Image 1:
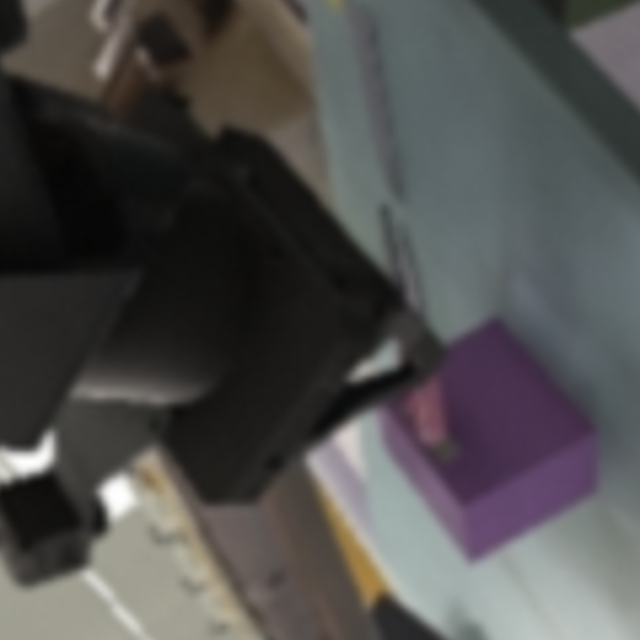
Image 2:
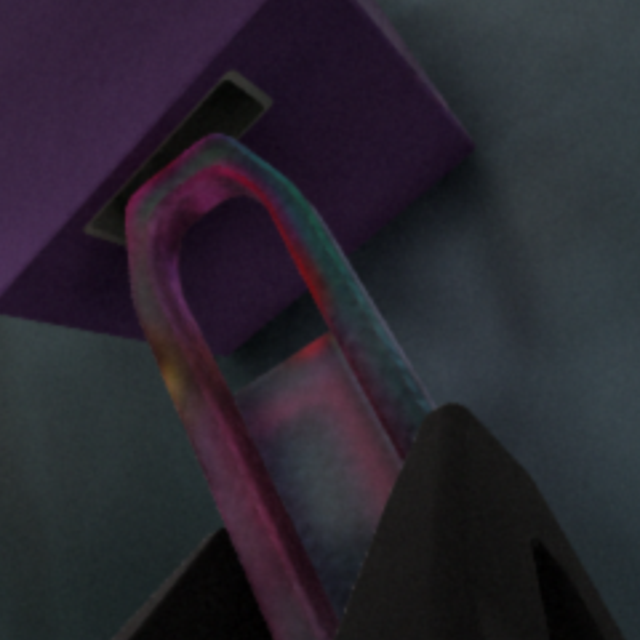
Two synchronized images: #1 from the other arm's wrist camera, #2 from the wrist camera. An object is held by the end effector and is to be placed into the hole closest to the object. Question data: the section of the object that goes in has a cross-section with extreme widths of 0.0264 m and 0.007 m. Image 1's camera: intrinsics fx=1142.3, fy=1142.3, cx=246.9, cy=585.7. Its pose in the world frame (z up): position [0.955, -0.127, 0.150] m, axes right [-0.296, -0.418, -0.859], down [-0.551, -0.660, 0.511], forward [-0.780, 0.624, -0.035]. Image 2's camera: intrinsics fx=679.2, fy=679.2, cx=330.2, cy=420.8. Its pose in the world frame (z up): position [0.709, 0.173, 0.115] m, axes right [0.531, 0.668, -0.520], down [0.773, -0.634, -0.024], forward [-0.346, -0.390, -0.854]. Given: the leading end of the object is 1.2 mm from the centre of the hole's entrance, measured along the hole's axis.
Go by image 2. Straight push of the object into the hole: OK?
No. Turn the object 11 deg anticlockwise, as seen from its rear end. Then push it straight in.
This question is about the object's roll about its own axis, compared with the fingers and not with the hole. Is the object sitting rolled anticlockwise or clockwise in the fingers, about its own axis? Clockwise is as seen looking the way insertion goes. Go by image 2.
Clockwise
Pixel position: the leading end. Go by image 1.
[428, 427]
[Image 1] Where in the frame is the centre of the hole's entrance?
[428, 430]
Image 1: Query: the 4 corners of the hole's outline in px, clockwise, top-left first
[399, 410], [418, 399], [458, 450], [437, 461]
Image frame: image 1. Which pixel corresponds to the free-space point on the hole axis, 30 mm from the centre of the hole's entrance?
[419, 379]
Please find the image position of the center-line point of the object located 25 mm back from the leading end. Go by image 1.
[420, 385]
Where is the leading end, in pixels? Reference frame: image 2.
[182, 174]
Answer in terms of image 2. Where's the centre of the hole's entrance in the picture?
[175, 168]
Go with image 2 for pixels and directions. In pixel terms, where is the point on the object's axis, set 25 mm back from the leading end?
[258, 324]
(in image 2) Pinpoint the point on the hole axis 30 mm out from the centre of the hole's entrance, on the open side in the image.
[267, 350]
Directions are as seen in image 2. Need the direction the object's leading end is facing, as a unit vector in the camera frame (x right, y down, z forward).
[-0.44, -0.85, 0.30]
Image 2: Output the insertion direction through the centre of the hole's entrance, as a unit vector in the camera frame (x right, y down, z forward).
[-0.44, -0.85, 0.29]
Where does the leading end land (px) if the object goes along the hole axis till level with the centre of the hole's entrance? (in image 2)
[178, 168]
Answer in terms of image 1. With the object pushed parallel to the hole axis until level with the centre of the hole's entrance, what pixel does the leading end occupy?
[428, 429]
